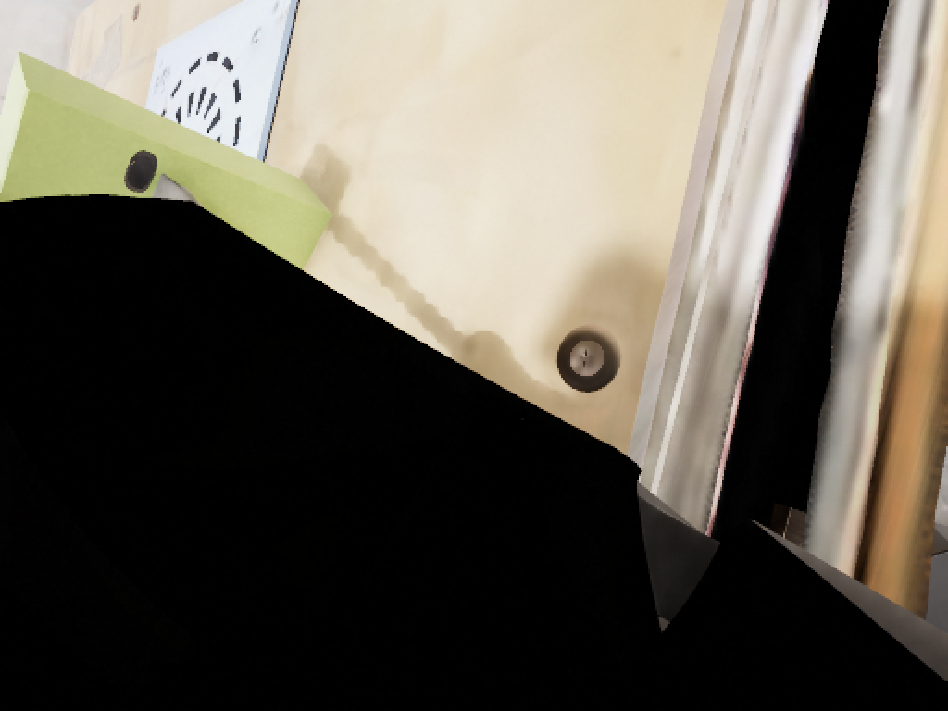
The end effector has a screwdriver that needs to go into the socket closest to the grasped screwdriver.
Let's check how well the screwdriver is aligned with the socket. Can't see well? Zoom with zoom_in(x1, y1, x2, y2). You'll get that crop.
zoom_in(100, 80, 290, 270)
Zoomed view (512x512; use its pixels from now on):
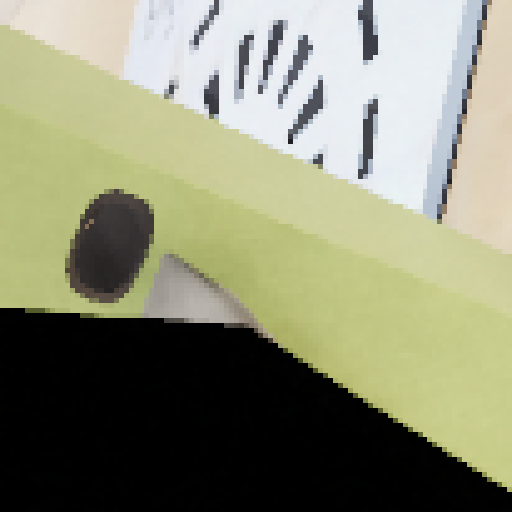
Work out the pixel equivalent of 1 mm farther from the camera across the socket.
11.2
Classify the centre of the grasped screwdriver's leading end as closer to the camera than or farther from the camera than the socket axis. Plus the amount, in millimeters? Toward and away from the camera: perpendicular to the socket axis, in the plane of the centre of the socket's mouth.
4.3 mm farther
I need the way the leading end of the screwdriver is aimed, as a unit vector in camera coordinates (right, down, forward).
[-0.75, -0.56, 0.35]
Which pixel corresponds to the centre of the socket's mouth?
(110, 247)
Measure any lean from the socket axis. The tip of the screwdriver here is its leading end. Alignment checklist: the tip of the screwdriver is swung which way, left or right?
left
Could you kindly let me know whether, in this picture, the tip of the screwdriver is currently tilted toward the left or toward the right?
The tip is tilted toward the left.
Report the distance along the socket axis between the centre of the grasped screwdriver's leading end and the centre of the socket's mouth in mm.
0.3 mm
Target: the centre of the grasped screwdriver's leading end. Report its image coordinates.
(157, 285)
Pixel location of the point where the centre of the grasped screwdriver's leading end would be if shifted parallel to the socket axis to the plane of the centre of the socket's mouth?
(156, 284)
